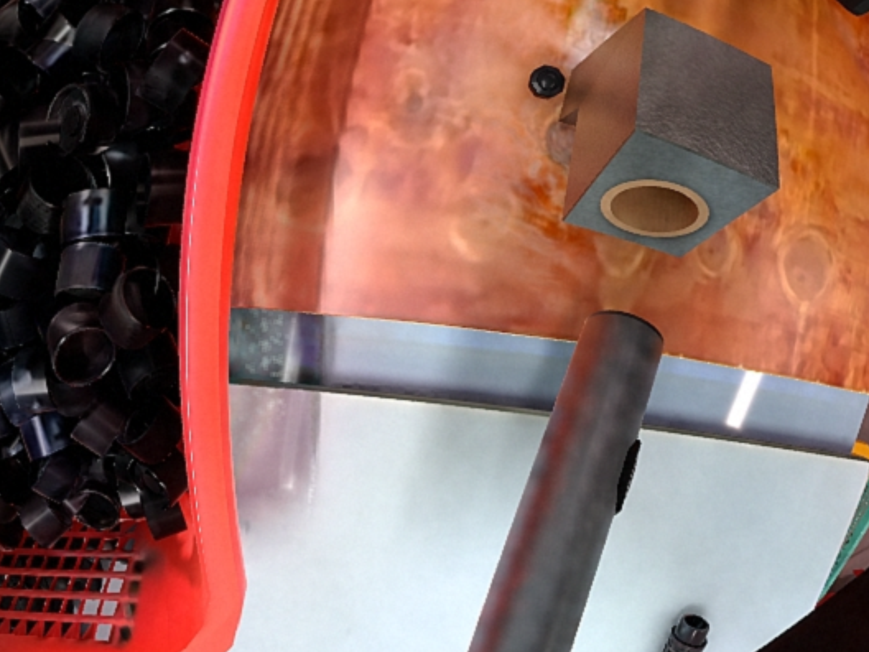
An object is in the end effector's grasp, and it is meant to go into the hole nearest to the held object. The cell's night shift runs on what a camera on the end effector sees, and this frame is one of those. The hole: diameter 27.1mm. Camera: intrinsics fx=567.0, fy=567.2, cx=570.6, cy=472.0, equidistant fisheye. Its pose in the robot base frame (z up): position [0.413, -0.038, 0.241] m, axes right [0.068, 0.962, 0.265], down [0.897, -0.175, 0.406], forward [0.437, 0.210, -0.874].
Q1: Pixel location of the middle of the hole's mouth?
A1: [654, 210]

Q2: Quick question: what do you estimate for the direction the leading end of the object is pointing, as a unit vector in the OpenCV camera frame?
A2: [0.31, -0.91, 0.28]

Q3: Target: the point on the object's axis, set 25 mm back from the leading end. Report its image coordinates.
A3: [601, 404]

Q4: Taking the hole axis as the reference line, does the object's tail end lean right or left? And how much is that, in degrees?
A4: 10.3 deg left

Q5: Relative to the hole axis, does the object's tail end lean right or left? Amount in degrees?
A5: 10.3 deg left

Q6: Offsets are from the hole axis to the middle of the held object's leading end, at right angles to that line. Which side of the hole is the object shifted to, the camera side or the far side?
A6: The far side, 15.8 mm.

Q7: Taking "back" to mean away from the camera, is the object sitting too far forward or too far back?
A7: too far back

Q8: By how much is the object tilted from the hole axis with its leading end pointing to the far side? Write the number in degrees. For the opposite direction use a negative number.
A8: +12.6

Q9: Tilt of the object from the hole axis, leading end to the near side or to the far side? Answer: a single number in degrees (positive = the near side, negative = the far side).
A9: -12.6

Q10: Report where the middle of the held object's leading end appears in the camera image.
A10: [624, 334]

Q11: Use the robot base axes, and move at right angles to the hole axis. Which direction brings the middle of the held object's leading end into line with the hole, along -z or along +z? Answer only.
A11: +z

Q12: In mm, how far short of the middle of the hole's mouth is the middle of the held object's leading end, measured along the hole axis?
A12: 36.5 mm

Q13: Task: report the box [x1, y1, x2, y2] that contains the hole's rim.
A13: [610, 185, 698, 232]

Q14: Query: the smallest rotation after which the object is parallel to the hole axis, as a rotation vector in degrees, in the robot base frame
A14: [-4, 9, 13]

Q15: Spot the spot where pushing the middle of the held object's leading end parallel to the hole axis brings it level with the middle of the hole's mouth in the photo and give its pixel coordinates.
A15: [634, 233]

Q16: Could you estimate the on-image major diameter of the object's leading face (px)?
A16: 83

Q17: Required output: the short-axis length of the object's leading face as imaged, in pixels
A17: 42

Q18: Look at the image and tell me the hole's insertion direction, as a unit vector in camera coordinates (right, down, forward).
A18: [0.12, -0.99, 0.09]

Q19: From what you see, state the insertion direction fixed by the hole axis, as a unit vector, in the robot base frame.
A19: [-0.84, 0.31, -0.45]

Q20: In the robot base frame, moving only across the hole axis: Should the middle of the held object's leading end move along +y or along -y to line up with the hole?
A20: +y
